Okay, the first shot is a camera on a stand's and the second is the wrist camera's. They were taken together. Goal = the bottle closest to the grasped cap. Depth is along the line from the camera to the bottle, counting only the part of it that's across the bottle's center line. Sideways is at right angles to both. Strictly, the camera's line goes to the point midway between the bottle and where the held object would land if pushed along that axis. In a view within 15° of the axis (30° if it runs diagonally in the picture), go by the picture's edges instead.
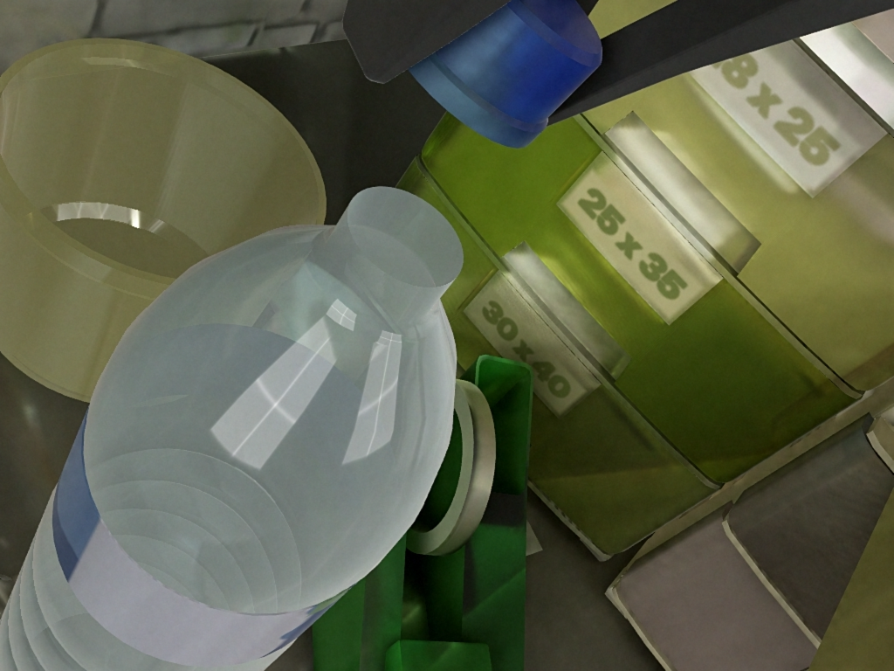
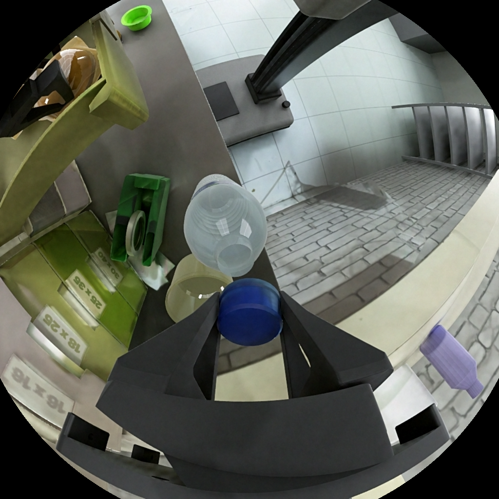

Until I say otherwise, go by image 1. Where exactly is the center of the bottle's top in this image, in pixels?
[406, 235]
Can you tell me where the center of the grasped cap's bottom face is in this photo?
[460, 72]
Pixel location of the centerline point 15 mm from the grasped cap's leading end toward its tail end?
[516, 8]
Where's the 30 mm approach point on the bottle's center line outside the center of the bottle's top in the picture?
[482, 127]
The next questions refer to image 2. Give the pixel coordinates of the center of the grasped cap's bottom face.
[250, 302]
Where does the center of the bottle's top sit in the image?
[236, 261]
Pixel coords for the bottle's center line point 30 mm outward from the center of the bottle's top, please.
[244, 286]
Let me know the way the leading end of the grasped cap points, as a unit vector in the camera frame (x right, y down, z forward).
[0.01, -0.45, 0.89]
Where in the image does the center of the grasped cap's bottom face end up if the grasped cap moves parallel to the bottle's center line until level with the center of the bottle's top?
[240, 272]
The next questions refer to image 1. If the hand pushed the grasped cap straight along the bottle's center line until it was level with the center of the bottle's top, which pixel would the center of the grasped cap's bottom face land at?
[380, 197]
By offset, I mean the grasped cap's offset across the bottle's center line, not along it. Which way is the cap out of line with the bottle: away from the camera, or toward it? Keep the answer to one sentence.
It is out of line away from the camera.
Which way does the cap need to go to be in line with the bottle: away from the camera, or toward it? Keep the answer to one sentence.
It needs to go toward the camera.
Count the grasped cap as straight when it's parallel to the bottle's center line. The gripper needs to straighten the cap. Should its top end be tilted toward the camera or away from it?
toward
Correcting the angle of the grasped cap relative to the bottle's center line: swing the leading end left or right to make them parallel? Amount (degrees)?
right, 8°
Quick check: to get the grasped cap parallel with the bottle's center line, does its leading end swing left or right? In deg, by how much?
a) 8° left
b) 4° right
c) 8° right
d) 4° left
c
